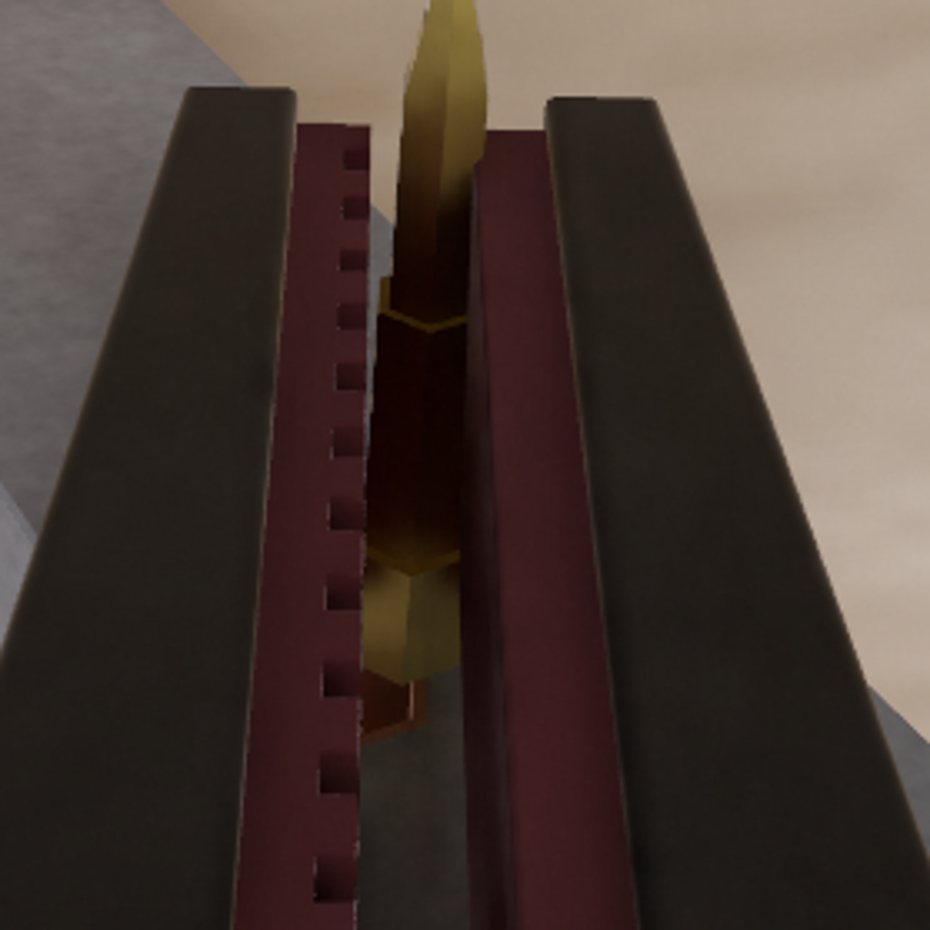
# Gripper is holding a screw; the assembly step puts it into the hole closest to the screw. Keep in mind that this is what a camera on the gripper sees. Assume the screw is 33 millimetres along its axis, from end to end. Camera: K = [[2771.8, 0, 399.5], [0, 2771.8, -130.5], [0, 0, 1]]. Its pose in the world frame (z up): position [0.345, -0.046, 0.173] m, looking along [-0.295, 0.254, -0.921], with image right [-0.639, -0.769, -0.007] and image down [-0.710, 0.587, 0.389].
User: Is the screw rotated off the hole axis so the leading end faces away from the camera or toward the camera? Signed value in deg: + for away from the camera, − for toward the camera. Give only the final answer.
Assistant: 3.7
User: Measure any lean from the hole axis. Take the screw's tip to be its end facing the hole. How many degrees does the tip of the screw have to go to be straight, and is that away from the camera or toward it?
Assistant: 3.7°, toward the camera
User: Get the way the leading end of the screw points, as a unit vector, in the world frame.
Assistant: [-0.73, 0.68, -0.06]
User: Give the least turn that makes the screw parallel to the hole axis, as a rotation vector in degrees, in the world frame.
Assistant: [3, 3, 1]
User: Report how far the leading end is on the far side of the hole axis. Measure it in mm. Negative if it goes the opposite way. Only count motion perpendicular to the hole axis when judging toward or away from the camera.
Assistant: 0.3
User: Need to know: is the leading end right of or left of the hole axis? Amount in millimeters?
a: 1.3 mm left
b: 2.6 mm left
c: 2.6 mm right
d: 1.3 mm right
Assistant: c
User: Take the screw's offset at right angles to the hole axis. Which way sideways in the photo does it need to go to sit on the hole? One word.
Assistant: left
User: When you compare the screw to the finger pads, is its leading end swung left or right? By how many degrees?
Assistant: left, 2.3°
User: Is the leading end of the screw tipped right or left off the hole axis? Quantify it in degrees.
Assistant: left, 0.6°
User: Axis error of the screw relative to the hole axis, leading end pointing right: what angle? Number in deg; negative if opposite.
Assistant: -0.6
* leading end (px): [403, 635]
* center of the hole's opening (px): [341, 686]
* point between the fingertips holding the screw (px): [416, 374]
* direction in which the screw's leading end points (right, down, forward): [-0.06, 0.89, 0.45]
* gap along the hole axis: 2.7 mm
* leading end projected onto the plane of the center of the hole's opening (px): [399, 686]
